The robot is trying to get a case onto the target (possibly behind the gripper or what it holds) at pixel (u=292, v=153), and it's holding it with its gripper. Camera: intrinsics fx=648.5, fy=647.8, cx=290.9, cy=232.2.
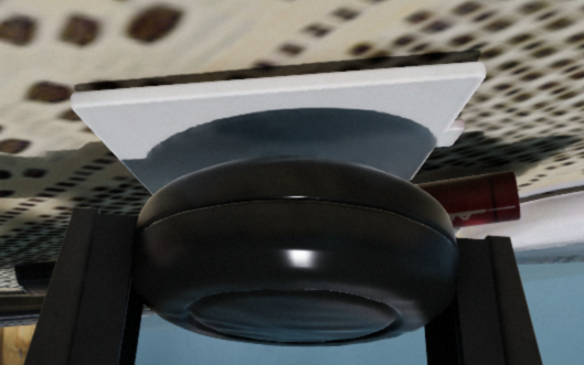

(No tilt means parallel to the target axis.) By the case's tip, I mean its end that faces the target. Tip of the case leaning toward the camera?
No

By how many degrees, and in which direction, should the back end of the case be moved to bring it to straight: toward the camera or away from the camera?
12.1°, away from the camera

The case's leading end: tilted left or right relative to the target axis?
Right

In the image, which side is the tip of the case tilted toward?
Right

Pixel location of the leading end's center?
(295, 210)

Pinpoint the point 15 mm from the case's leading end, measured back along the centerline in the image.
(293, 279)

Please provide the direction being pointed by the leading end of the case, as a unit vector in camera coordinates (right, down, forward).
[0.03, -0.93, 0.37]

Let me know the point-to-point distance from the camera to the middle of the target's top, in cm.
13.8 cm

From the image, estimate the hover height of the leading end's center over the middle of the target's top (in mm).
12.4

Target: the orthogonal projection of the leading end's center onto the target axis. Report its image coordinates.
(297, 210)

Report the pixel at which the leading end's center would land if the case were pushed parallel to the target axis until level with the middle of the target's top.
(290, 152)
